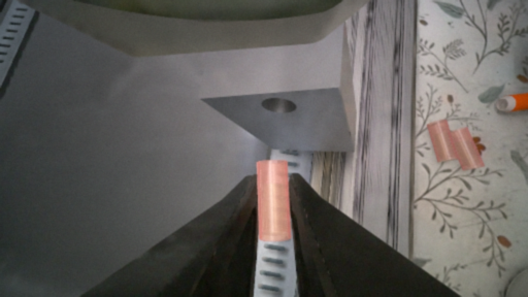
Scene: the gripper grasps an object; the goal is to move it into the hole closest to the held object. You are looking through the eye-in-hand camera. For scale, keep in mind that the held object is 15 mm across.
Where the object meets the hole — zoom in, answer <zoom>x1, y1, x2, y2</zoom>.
<zoom>160, 90, 360, 290</zoom>
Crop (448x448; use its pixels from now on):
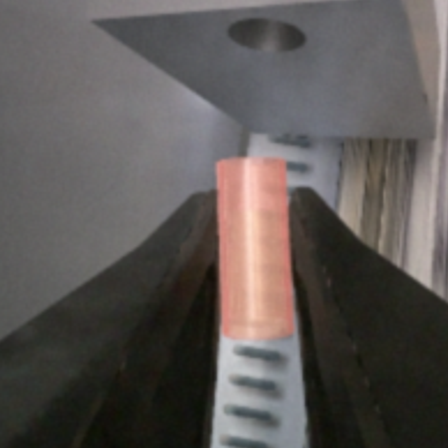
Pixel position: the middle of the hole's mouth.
(266, 36)
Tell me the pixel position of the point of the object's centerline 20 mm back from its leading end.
(254, 256)
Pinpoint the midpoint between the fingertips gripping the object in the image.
(254, 219)
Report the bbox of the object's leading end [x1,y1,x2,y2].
[216, 156, 285, 165]
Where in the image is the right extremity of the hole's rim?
(305, 41)
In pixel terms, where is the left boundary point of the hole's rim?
(227, 31)
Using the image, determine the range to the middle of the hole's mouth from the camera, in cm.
12.1 cm
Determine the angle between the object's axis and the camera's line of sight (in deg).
83°
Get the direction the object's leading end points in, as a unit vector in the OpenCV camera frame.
[-0.03, -0.98, 0.17]
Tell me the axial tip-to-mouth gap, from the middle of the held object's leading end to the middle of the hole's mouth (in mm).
30.1 mm
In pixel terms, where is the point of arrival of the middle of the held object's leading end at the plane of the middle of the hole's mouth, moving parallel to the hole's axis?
(267, 32)
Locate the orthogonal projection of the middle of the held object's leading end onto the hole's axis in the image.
(250, 162)
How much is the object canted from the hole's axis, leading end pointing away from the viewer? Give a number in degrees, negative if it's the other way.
-3
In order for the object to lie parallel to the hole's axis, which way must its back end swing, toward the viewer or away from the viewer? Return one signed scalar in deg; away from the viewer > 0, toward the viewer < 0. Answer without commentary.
-3
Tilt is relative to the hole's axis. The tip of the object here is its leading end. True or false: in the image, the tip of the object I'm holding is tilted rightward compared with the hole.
False
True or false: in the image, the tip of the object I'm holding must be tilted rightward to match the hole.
True
